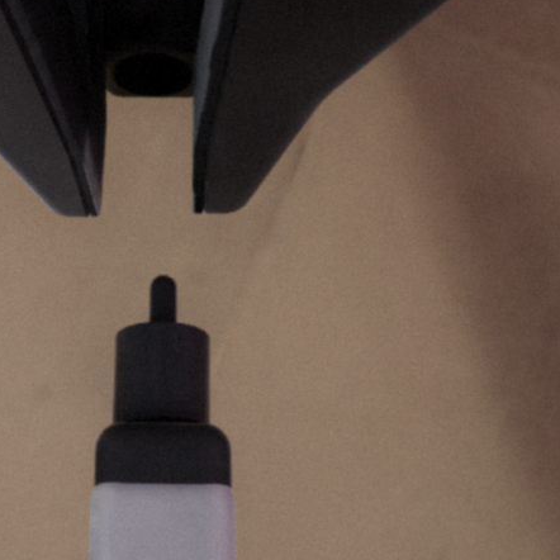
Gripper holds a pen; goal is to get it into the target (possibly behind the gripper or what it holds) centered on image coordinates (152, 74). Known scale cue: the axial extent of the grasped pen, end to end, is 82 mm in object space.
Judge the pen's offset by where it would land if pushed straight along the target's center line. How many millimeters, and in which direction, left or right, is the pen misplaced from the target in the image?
1.7 mm, right

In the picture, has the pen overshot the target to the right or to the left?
It has overshot to the right.

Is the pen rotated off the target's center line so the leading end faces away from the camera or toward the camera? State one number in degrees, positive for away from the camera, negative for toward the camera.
10

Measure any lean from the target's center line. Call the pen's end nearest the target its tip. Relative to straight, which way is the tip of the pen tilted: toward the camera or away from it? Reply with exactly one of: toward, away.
away

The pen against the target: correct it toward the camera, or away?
away

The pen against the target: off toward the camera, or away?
toward the camera

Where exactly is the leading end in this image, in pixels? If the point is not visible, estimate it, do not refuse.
[163, 276]

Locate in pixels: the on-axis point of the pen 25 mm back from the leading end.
[161, 519]

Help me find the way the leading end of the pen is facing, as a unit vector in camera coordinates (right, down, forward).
[0.02, -0.93, 0.37]

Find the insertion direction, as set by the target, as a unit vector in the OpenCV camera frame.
[0.03, -0.98, 0.21]

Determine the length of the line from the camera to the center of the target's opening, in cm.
12.9 cm

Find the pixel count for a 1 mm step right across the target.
9.1

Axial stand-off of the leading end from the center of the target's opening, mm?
23.6 mm

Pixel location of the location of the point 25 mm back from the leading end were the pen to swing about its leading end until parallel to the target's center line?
[157, 524]

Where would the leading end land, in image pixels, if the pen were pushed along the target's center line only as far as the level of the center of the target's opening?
[168, 61]

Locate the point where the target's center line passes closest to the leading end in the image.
[147, 283]
